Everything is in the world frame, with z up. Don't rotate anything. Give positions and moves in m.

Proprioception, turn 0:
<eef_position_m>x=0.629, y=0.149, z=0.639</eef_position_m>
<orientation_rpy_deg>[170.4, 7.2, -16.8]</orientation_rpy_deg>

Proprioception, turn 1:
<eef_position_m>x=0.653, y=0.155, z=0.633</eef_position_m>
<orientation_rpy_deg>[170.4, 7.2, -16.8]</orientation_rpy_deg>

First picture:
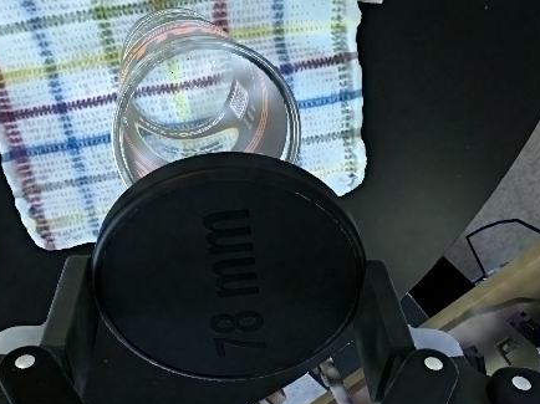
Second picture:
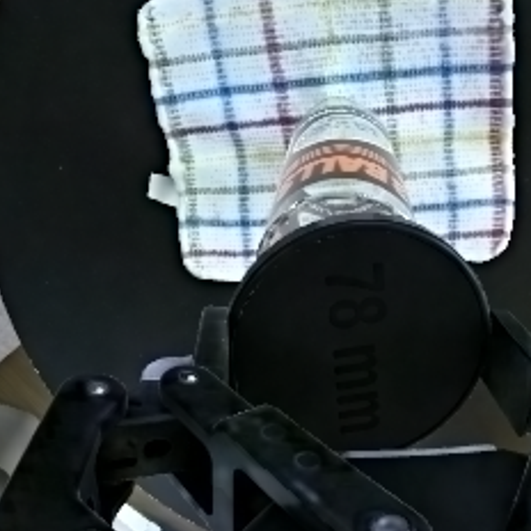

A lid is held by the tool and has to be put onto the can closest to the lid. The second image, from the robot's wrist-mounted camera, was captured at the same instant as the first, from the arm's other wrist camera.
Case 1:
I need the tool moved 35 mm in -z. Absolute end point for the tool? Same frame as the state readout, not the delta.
x=0.653, y=0.155, z=0.598
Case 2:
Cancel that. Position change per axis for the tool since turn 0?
x=0.024, y=0.006, z=-0.006
